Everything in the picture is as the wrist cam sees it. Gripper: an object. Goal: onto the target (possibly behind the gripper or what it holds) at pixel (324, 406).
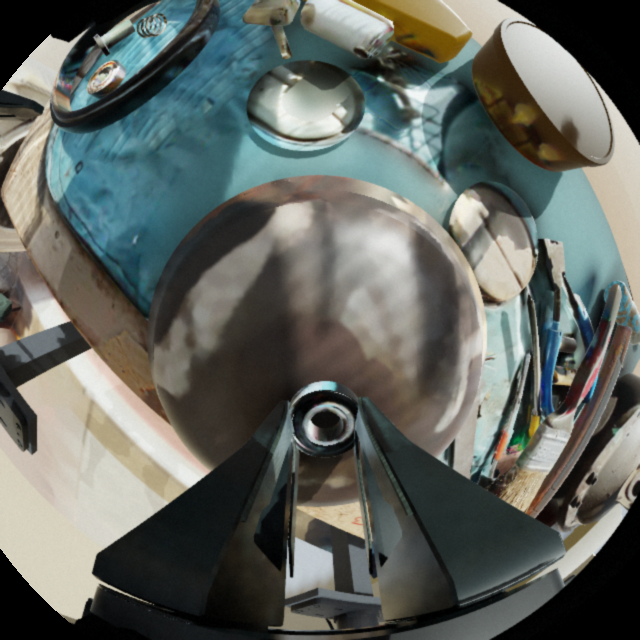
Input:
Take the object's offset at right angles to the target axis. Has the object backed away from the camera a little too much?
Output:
Yes
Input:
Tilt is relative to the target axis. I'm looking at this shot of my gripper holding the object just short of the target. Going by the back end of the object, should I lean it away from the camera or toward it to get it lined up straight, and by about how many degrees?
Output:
Away from the camera, 5.0°
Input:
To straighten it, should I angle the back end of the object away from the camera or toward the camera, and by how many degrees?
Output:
Away from the camera, 5.0 degrees
